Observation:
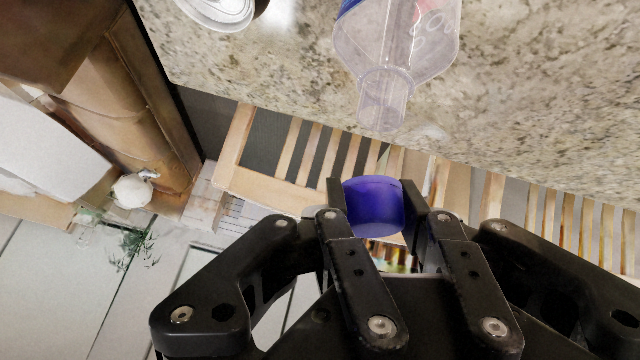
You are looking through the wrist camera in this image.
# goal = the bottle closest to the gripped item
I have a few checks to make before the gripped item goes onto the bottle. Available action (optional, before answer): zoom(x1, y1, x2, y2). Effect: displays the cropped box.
zoom(260, 50, 480, 270)
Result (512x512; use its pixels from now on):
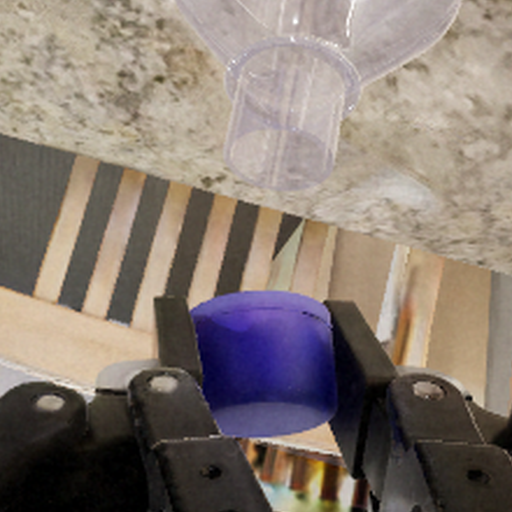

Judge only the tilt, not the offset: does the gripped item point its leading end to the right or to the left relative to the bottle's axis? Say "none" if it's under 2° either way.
left

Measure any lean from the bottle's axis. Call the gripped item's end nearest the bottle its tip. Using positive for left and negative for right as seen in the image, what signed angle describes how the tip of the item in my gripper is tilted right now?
13.1°

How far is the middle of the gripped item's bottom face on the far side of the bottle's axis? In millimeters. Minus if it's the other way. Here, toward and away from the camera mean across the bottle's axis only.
5

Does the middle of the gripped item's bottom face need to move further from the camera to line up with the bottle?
no

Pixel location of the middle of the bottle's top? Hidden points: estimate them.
(277, 159)

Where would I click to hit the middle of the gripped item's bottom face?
(254, 321)

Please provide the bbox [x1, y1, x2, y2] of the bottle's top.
[222, 123, 334, 191]

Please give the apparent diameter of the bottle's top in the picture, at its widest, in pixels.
112 px

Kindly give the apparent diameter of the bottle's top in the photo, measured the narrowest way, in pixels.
66 px

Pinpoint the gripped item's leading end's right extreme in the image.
(328, 320)

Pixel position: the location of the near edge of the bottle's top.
(283, 124)

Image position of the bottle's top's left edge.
(221, 151)

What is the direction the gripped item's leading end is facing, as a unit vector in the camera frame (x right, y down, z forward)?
[0.00, -0.90, 0.43]

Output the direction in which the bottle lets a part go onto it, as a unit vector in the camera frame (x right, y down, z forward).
[0.23, -0.89, 0.39]

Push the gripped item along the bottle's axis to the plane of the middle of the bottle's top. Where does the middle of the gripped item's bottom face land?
(282, 173)

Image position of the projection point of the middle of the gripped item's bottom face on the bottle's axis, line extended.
(248, 310)
